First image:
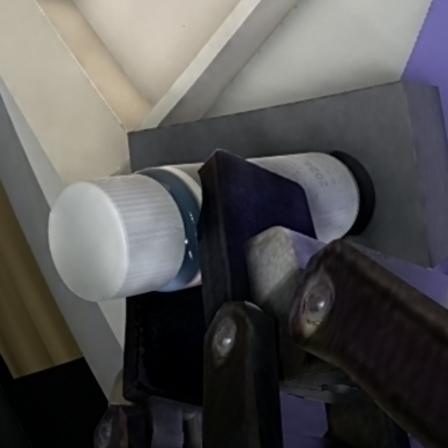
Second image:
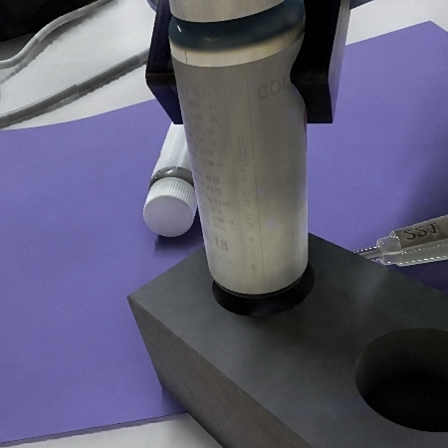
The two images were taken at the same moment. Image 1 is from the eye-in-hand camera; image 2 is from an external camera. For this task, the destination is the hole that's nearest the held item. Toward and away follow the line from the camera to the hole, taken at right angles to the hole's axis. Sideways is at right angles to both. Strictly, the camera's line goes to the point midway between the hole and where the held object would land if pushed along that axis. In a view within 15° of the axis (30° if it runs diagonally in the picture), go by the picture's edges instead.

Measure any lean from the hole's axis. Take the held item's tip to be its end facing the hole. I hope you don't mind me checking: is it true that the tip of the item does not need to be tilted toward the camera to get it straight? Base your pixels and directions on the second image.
No
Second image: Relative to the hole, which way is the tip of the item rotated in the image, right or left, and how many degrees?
Left, 4 degrees
